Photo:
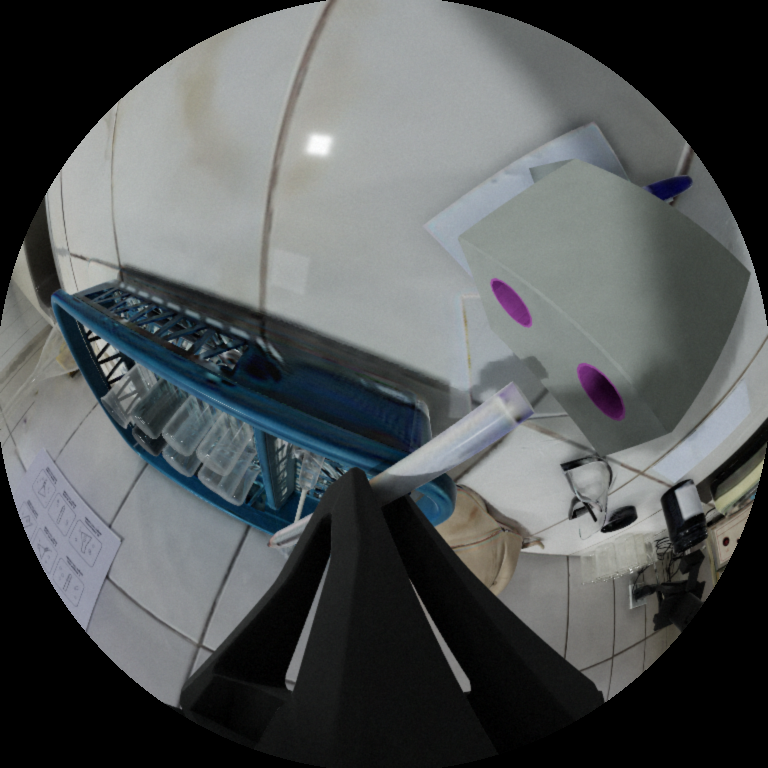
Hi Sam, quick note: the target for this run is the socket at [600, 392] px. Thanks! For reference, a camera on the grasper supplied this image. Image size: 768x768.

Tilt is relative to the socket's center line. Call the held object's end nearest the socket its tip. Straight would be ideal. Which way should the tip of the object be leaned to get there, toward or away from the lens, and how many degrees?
Away from the lens, 14.2°
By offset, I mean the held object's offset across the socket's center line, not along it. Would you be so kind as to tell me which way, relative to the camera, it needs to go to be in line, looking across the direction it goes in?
Toward the camera
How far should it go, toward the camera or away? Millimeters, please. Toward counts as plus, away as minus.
+3.3 mm
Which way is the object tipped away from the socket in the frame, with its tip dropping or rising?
dropping
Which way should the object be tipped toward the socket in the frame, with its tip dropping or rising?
rising
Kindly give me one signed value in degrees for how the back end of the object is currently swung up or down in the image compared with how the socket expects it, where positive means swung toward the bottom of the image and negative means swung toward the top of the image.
-4.1°
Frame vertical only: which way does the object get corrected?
Toward the bottom
